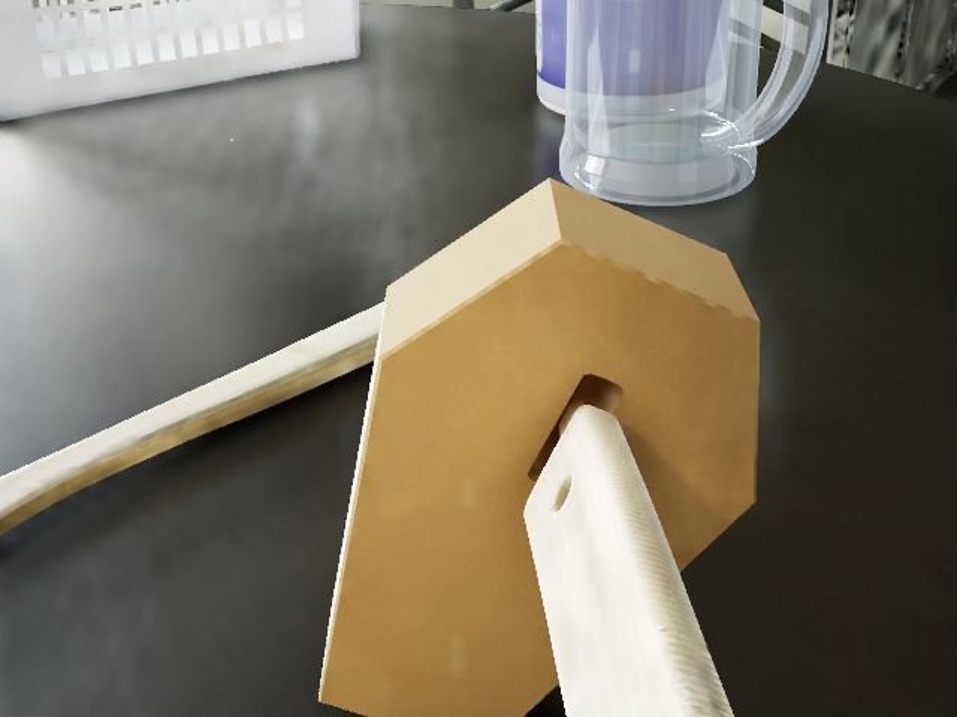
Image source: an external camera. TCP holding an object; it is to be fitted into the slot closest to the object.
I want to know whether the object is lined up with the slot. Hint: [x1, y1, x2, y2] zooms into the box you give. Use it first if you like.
[200, 167, 750, 717]
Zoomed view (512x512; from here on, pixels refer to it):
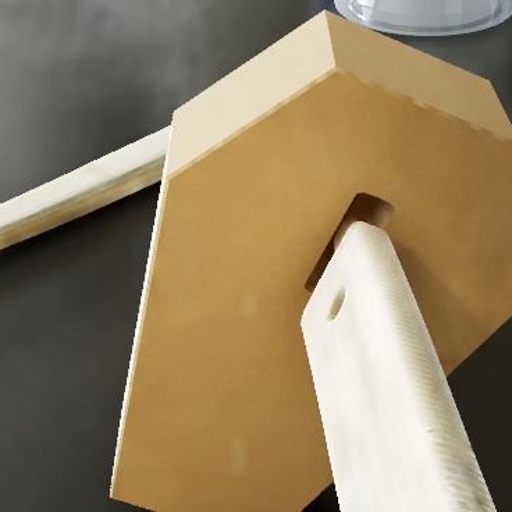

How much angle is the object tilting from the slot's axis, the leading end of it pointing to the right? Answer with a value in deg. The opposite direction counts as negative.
-3

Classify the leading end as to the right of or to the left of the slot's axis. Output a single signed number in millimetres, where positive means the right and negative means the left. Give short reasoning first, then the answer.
Leading end at [342, 273], slot at [348, 248]
Gap along the axis ≈ 8.1 mm
Pushed straight in, it lands at [338, 251]
Its miss has a component of 10.1 px to the left
Scale that way ≈ 5.04 px/mm
Offset = 10.1 / 5.04 = 2.0 mm
Answer: -2.0

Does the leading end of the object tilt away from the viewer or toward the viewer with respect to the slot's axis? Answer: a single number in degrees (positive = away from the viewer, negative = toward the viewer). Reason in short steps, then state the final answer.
Leading end at [342, 273]
50 mm back along its center line: [376, 407]
If it were straight, that would be at [369, 460]
The difference has a component of 46.3 px toward the viewer
At about 5.03 px/mm, that's 46.3 / 5.03 = 9.2 mm
Its tail end leans asin(9.2 / 50) = 11° that way, so its leading end points away from the viewer
Answer: +11
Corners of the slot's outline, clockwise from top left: [358, 189], [397, 205], [339, 303], [301, 289]
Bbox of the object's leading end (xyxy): [304, 221, 380, 324]
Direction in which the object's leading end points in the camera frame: [-0.03, -0.31, 0.95]
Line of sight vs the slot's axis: 33°
